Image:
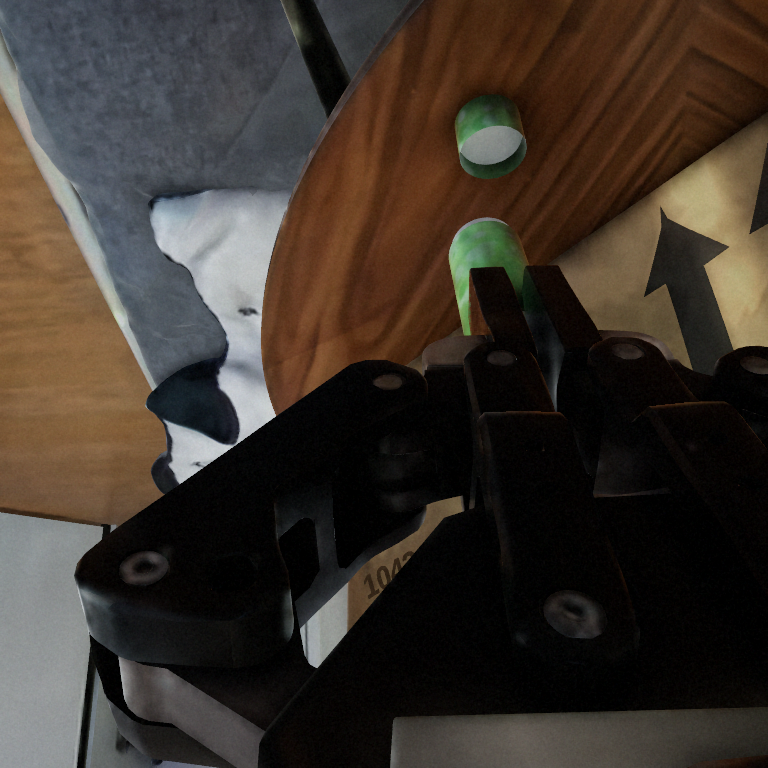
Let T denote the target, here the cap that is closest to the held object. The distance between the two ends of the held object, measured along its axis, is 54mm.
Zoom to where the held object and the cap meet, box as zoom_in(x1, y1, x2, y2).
zoom_in(370, 30, 630, 290)
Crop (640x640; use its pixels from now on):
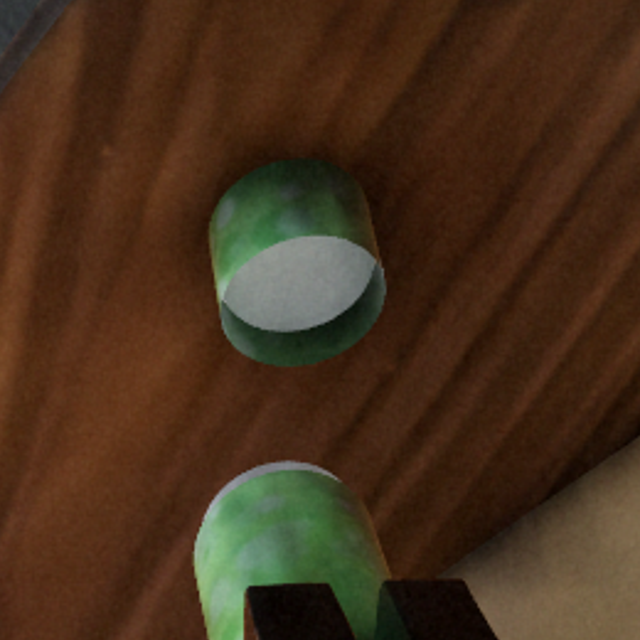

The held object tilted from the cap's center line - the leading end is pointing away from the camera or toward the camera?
away
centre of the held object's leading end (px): x=277, y=528
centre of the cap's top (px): x=297, y=274
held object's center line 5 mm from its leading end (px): x=284, y=553
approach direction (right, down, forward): [-0.06, -0.84, 0.54]
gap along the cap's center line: 36 mm
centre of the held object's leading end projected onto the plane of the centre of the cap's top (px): x=237, y=286
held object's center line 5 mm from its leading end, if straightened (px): x=283, y=566
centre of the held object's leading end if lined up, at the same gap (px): x=343, y=516
